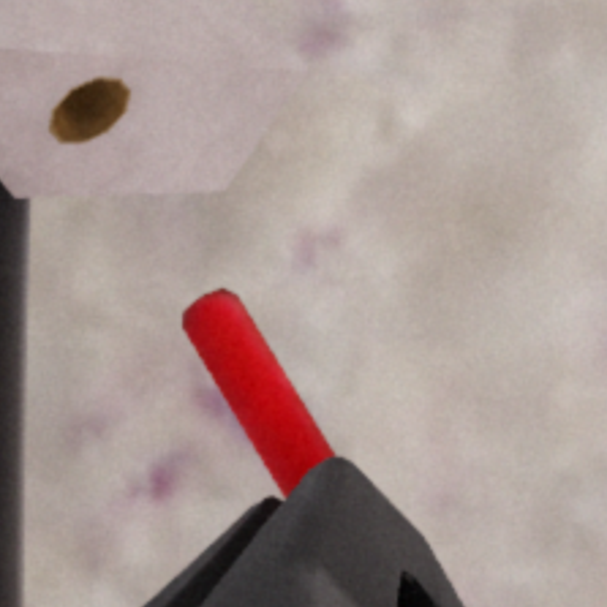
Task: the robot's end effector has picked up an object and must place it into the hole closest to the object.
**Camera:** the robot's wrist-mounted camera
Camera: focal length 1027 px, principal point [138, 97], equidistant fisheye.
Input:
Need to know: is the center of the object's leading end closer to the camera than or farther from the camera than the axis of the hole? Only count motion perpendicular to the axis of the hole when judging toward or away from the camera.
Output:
Farther
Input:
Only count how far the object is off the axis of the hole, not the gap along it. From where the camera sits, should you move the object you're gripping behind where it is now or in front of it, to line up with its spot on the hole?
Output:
In front
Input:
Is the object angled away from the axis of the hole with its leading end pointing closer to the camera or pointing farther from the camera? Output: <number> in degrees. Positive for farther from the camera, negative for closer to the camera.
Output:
-19.3
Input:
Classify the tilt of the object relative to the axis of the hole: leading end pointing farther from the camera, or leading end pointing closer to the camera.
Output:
Closer
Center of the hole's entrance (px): [90, 111]
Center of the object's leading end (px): [201, 296]
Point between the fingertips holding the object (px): [337, 522]
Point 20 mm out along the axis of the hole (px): [179, 252]
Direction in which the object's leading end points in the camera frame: [-0.50, -0.82, 0.29]
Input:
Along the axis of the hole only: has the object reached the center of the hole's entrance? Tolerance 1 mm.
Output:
No
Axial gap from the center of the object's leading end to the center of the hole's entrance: 24 mm
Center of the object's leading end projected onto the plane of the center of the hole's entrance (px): [94, 127]
